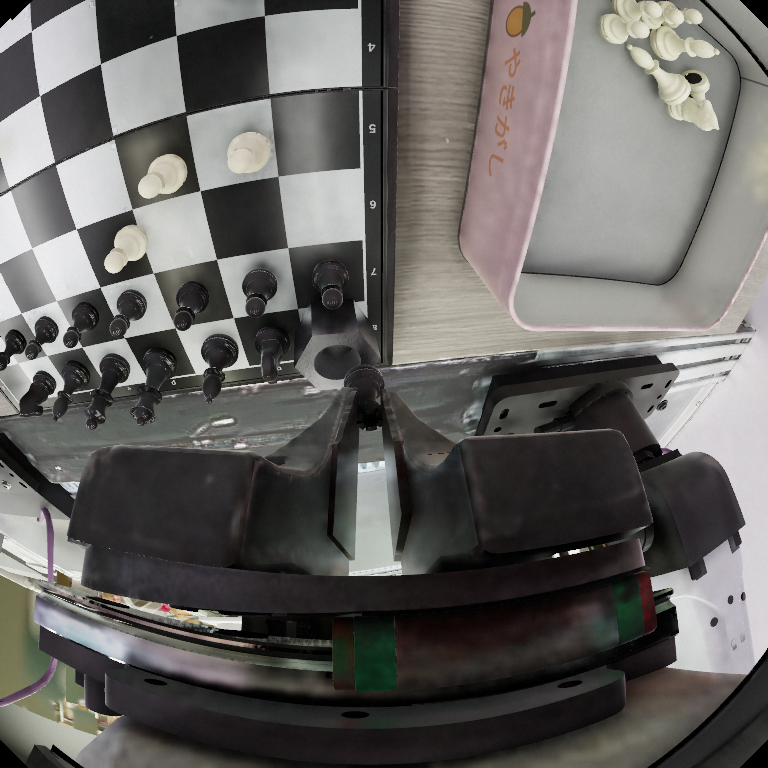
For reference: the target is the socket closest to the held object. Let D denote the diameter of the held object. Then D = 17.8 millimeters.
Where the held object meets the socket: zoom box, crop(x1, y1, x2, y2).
crop(260, 310, 420, 470)
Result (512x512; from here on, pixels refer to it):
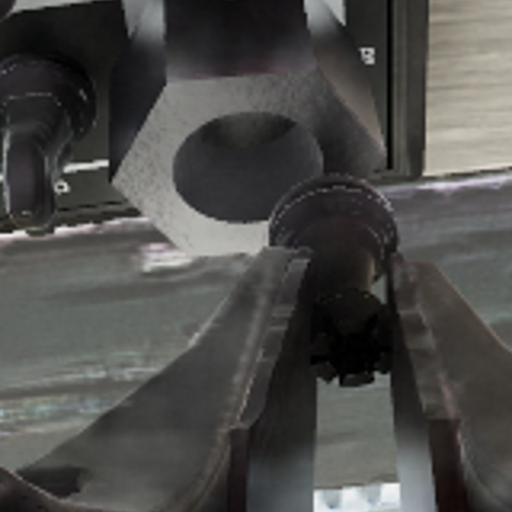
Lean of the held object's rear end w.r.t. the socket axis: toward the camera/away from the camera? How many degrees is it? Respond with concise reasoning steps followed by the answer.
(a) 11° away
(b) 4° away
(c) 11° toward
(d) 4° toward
If it were straight, the held object would be seen about 46° from end-on
It's seen about 35° from end-on
Its rear end leans 46 - 35 = 11° toward the camera, so its leading end points away from the camera
Final answer: c
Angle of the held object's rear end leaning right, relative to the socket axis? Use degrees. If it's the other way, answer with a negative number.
0
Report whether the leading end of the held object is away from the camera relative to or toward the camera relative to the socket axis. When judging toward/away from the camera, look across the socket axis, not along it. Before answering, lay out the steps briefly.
Leading end at (330, 224), socket at (247, 170)
Gap along the axis ≈ 6.9 mm
Pushed straight in, it lands at (324, 190)
Its miss has a component of 31.4 px away from the camera
Scale that way ≈ 5.14 px/mm
Offset = 31.4 / 5.14 = 6.1 mm
Final answer: Away
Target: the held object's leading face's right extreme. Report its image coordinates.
(392, 216)
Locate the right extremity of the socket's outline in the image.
(323, 158)
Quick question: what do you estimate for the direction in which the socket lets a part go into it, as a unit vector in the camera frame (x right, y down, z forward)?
[-0.17, -0.72, 0.68]
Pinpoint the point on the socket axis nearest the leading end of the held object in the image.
(251, 204)
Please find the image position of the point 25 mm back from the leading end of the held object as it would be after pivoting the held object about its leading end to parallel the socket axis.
(356, 367)
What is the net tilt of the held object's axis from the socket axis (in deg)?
11°
